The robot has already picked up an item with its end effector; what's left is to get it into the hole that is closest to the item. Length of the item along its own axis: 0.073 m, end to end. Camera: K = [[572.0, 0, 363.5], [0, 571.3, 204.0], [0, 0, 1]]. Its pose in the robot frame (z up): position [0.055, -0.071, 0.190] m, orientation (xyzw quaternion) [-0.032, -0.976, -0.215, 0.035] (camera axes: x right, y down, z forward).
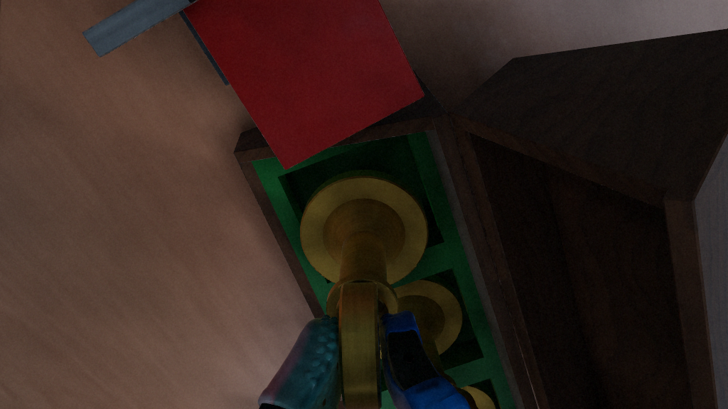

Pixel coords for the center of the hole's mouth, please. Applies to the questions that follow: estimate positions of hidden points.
(364, 210)
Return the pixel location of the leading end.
(364, 227)
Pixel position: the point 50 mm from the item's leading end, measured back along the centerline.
(362, 321)
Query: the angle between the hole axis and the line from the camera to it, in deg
25.8 degrees
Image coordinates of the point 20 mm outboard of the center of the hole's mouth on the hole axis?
(369, 239)
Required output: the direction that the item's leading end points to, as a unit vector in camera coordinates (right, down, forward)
[0.01, -0.41, 0.91]
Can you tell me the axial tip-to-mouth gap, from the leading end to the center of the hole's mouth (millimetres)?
6.9 mm
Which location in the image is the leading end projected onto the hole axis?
(366, 220)
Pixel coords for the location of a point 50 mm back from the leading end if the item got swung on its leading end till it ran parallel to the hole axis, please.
(381, 321)
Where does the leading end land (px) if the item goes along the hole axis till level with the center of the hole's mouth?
(362, 217)
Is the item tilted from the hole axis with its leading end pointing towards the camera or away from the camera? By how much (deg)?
Away, 1.1 degrees
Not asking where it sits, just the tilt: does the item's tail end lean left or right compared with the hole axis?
Left
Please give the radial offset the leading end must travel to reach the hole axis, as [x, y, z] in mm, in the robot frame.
[-0.7, -2.6, 0.0]
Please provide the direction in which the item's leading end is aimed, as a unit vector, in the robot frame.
[-0.09, 0.01, -1.00]
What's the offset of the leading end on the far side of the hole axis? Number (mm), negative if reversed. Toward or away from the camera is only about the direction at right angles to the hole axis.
2.5
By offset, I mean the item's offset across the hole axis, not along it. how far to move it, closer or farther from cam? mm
closer, 2.5 mm
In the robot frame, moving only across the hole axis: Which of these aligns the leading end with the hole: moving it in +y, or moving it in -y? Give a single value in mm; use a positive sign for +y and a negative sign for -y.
-2.6
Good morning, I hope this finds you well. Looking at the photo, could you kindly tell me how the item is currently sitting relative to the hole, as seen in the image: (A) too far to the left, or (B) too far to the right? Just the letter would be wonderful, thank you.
A
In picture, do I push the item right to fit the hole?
Yes
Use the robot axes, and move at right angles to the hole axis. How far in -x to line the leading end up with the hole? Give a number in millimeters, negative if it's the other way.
0.7
